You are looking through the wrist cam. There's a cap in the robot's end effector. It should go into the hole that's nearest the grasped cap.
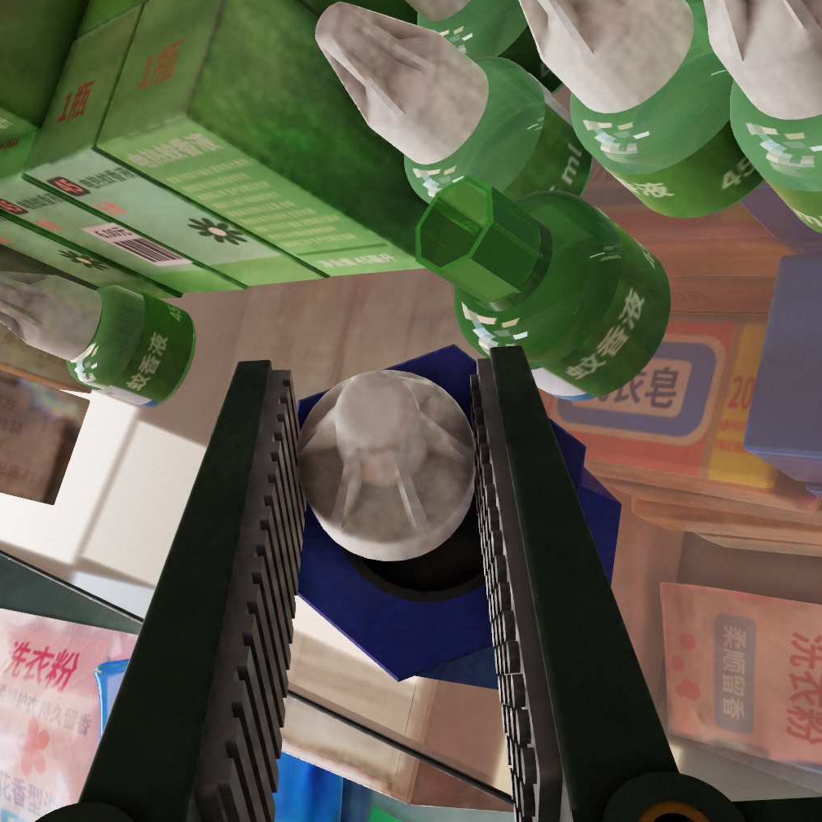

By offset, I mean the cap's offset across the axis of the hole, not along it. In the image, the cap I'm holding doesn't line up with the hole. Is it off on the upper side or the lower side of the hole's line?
upper

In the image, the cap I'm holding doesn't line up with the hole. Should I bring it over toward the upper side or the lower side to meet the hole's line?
lower

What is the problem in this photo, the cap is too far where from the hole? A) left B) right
A

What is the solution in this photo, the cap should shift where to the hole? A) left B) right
B

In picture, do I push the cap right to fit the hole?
Yes

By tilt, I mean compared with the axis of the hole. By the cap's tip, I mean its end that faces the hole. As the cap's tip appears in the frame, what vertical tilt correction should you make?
Tip tilted up

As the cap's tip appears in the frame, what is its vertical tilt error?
Tip tilted down

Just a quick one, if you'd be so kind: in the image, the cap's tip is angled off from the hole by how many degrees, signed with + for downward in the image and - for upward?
+3°
